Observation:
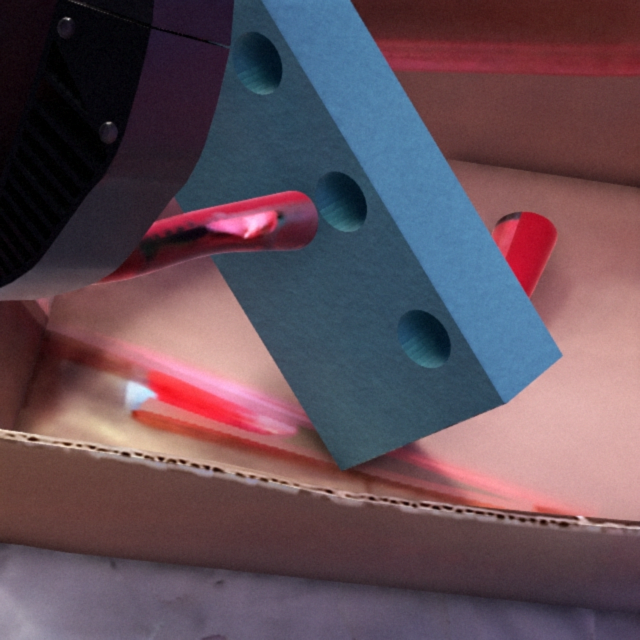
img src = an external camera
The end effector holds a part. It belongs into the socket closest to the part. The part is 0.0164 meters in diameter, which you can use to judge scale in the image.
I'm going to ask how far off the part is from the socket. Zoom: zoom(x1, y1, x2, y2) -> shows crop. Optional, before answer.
zoom(20, 80, 370, 430)
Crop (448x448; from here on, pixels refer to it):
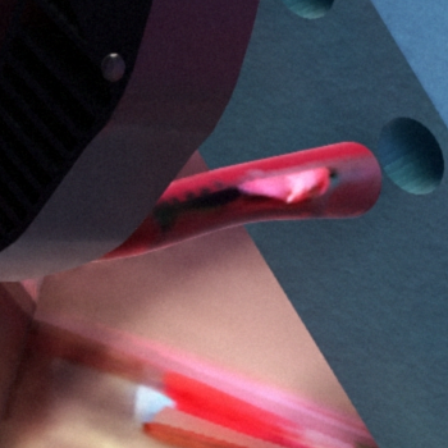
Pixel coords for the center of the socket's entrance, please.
[410, 155]
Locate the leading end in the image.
[349, 180]
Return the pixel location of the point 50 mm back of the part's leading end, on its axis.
[223, 196]
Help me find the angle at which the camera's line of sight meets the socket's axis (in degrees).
44°
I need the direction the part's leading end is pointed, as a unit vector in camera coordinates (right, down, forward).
[0.46, -0.12, 0.88]
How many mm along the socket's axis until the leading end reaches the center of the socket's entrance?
20.4 mm
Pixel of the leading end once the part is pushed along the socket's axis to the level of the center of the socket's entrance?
[407, 146]
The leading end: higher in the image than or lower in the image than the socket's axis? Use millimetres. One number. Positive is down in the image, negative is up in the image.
-2.1
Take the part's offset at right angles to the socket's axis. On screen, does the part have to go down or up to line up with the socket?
Down
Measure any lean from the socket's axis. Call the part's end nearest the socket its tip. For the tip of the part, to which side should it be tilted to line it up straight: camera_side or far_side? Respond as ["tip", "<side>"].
["tip", "camera_side"]
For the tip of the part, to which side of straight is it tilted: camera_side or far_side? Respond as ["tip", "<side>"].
["tip", "far_side"]
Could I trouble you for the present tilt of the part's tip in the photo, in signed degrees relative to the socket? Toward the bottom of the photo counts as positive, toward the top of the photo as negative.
+11°
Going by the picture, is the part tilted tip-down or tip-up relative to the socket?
tip-down
